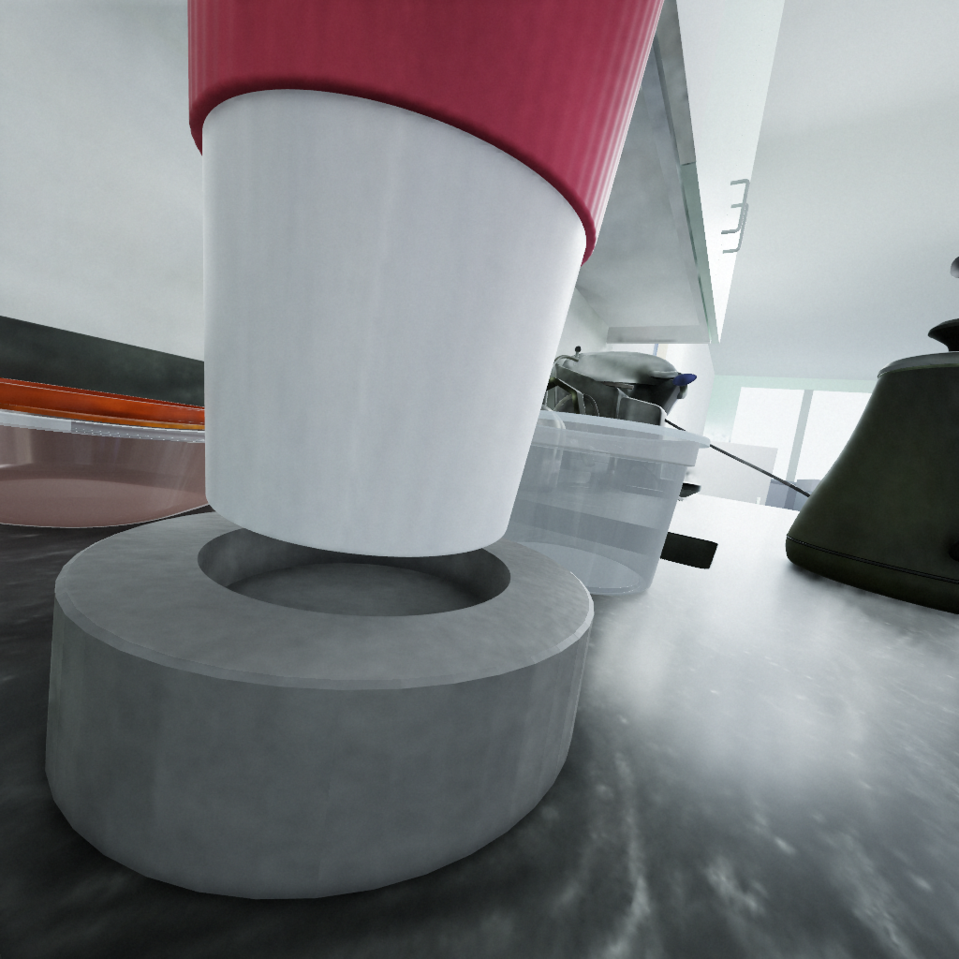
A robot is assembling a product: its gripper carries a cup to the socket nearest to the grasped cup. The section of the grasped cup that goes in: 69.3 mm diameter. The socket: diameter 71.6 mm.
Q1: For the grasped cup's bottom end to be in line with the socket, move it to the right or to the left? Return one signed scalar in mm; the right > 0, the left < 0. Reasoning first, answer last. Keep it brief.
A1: Lower end at (370, 503), socket at (369, 553)
Gap along the axis ≈ 12.9 mm
Pushed straight in, it lands at (363, 554)
Its miss has a component of 5.3 px to the left
Scale that way ≈ 4.14 px/mm
Offset = 5.3 / 4.14 = 1.3 mm
So: 1.3

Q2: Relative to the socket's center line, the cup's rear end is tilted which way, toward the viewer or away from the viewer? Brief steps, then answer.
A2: Lower end at (370, 503)
50 mm back along its center line: (401, 289)
If it were straight, that would be at (396, 293)
The difference has a component of 6.4 px toward the viewer
At about 1.4 px/mm, that's 6.4 / 1.4 = 4.6 mm
Its rear end leans asin(4.6 / 50) = 5° that way, so its lower end points away from the viewer
So: Toward

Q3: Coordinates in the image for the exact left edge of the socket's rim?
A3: (209, 541)

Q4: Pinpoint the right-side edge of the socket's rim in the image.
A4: (504, 563)

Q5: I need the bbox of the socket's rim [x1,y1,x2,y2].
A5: [198, 520, 510, 616]

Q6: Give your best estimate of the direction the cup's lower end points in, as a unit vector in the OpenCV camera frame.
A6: [-0.18, 0.97, 0.17]
